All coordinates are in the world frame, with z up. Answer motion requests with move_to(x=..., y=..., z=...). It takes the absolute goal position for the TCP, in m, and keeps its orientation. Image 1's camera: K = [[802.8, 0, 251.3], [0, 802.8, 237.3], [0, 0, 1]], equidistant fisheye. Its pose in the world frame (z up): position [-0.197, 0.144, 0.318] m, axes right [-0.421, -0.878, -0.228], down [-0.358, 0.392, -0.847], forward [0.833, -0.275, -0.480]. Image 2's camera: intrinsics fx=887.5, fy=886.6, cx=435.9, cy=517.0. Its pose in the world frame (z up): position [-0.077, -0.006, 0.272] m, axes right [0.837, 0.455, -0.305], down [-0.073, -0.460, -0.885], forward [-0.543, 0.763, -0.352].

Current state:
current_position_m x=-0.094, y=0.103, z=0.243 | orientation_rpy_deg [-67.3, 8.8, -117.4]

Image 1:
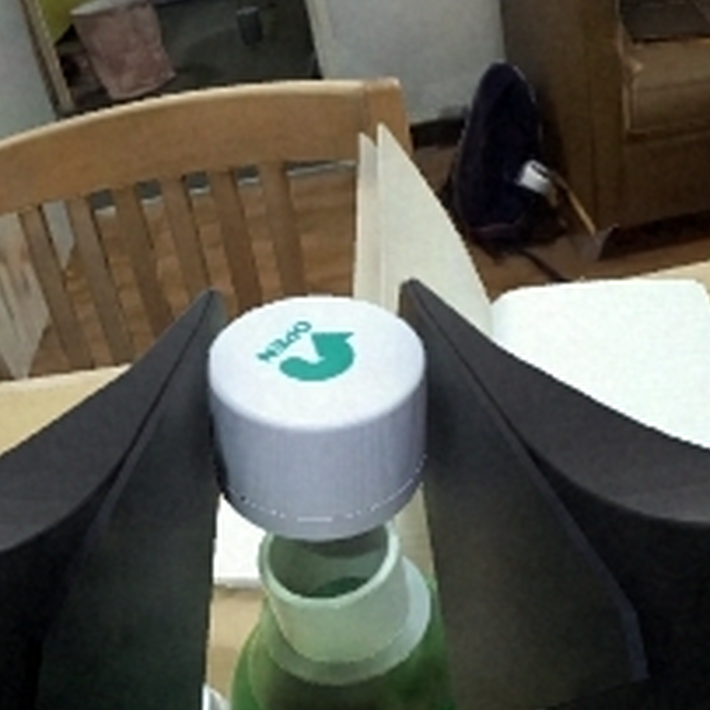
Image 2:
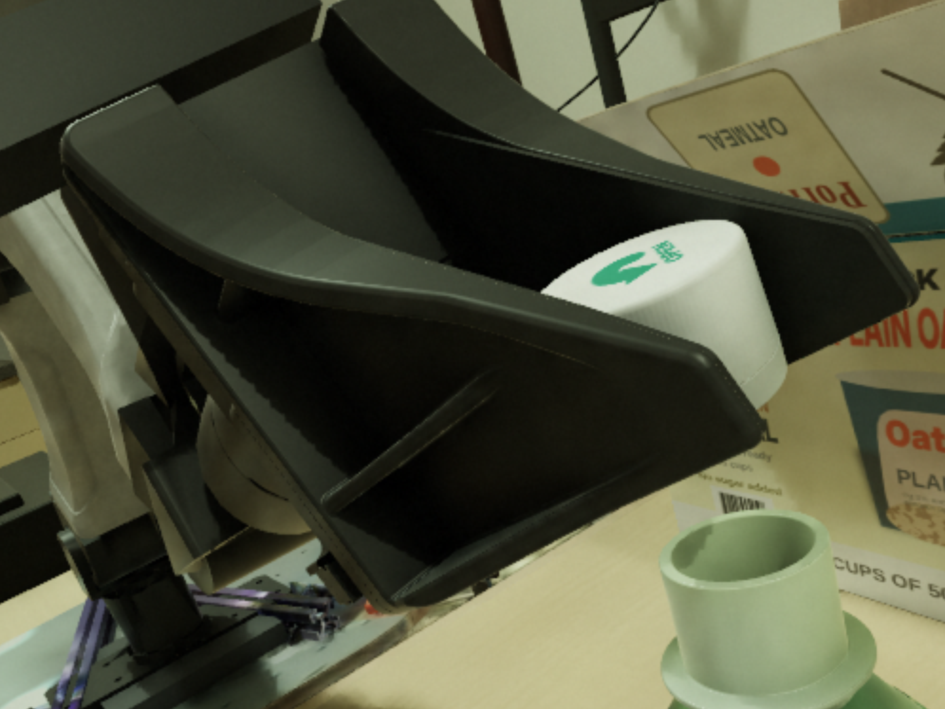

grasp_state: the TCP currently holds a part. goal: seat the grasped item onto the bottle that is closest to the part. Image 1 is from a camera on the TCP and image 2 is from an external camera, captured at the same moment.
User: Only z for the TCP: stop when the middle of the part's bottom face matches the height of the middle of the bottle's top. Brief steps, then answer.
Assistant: Now at x=-0.094, y=0.103, z=0.243
Move by x=0.000, y=0.000, z=-0.025
x: -0.094 + 0.000 = -0.094
y: 0.103 + 0.000 = 0.103
z: 0.243 - 0.025 = 0.218
Final answer: move_to(x=-0.094, y=0.103, z=0.218)
